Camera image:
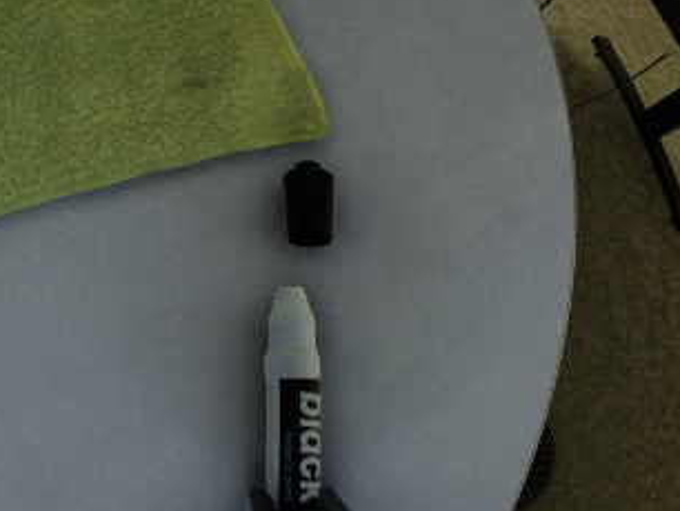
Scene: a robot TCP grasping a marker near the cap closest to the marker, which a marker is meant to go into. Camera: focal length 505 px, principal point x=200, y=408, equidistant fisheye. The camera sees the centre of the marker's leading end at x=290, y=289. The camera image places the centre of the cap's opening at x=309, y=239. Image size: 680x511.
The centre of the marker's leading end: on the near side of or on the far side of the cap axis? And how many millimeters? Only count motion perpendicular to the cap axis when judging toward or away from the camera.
Unclear from this view: somewhere between 12.0 mm to the near side and 2.0 mm to the near side. I'd look again from closer, or from another side.
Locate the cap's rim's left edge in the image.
x=287, y=239
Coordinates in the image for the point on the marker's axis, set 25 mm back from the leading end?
x=292, y=368
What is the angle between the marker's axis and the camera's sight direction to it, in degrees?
78.0
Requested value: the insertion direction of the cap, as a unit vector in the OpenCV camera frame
[0.03, -1.00, 0.00]
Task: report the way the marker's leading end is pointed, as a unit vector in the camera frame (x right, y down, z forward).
[-0.01, -1.00, -0.02]
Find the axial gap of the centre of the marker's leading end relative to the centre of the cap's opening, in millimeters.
18.0
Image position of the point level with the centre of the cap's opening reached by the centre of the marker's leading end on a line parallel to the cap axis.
x=290, y=235
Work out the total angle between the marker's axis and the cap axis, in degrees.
2.5
